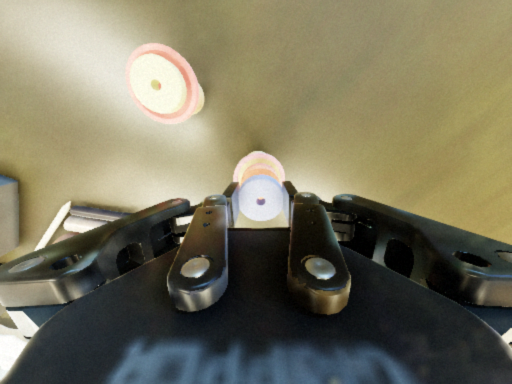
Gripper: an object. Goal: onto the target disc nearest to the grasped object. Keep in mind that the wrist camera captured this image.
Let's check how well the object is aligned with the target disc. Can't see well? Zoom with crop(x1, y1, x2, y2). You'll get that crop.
crop(200, 140, 300, 240)
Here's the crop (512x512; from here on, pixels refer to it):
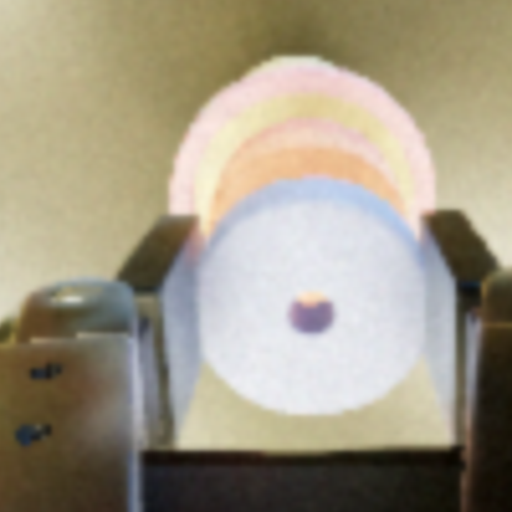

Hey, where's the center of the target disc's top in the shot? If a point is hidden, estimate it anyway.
(309,245)

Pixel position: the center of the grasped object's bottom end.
(311,283)

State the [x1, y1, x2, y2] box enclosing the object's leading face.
[197, 174, 426, 381]

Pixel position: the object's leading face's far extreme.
(326,381)

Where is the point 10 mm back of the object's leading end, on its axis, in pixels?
(311,311)

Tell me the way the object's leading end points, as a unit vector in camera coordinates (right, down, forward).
[0.02, -0.40, 0.91]

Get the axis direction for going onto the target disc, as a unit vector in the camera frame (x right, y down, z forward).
[-0.04, -0.42, 0.91]

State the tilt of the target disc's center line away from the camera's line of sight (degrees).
24

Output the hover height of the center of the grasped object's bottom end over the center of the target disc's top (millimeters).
15.6

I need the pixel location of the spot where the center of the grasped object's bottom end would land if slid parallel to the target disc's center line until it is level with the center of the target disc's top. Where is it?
(306,245)

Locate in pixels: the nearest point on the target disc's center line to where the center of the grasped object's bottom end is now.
(315,283)
